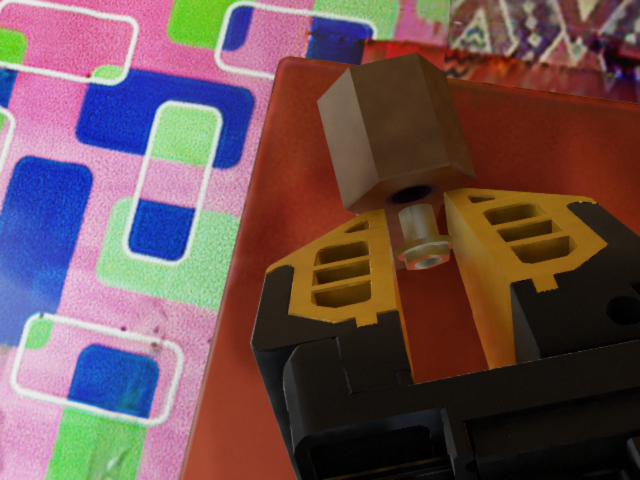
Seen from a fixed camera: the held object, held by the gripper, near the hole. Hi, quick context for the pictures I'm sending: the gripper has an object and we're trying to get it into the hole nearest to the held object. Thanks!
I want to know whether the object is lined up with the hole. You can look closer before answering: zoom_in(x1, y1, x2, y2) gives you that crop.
zoom_in(320, 170, 450, 300)
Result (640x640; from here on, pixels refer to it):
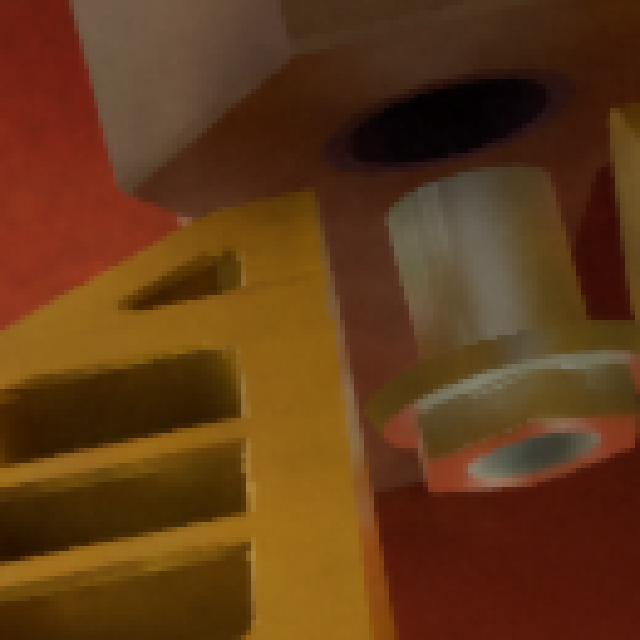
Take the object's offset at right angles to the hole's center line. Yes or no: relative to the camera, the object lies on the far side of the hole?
Yes
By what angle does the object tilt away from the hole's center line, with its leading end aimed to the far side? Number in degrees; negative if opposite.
-0.3
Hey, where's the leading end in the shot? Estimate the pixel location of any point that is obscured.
(468, 198)
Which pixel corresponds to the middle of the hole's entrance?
(447, 122)
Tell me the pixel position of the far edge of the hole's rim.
(457, 154)
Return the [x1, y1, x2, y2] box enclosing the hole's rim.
[344, 77, 551, 165]
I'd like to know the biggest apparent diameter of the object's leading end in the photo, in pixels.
167
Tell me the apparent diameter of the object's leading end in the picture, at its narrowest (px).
50
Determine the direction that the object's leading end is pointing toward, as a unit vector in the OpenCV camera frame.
[-0.21, -0.93, 0.30]
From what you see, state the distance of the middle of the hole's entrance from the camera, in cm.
22.6 cm
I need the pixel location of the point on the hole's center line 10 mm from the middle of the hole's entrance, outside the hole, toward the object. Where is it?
(502, 319)
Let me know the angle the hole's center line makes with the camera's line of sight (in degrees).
71.3
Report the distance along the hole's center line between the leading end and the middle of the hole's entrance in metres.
0.0030 m
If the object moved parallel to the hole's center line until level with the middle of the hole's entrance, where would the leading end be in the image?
(451, 139)
